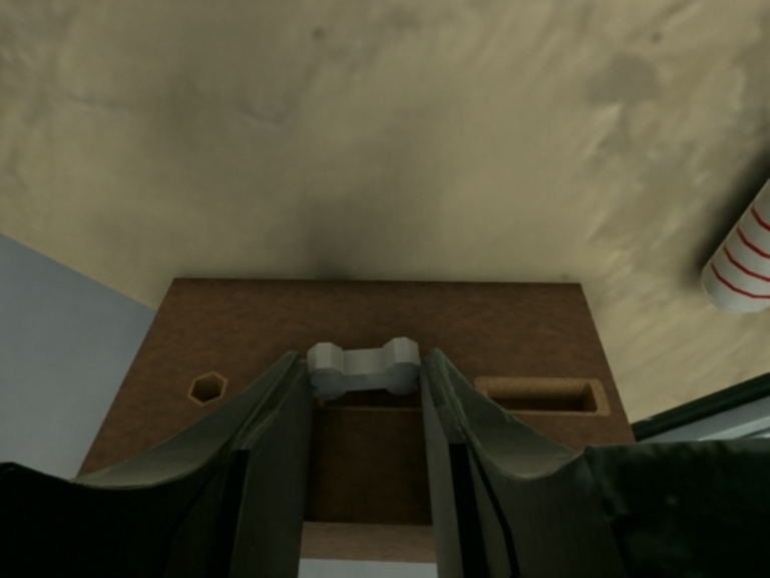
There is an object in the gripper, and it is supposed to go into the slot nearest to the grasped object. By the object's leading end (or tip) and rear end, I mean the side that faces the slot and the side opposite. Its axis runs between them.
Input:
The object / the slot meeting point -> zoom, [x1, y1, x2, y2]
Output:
[280, 260, 470, 450]
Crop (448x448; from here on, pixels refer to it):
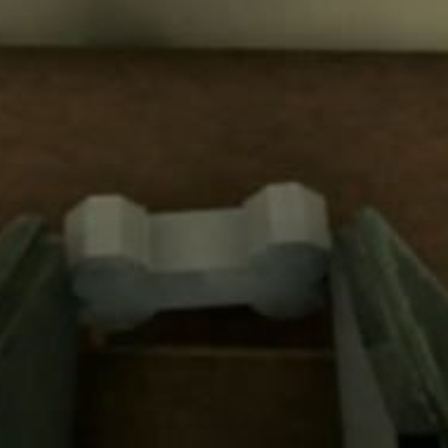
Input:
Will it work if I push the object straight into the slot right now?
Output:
Not yet. Tilt the object's rear end 4° to the far side, pivoting on its leading end. Twist it 6° clockwise, as seen from its rear end. Move the object 1.8 mm right. Then slide it straight in.
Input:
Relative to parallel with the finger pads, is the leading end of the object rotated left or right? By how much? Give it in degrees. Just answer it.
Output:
1° left
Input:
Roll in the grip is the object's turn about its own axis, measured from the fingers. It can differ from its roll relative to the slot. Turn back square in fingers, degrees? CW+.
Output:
+2°
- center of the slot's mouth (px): (216, 311)
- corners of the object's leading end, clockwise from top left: (90, 268), (308, 252), (317, 319), (89, 337)
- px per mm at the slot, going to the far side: 6.4
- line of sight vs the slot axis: 33°
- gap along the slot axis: 5.2 mm
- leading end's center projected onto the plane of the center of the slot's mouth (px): (203, 315)
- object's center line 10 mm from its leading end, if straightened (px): (198, 248)
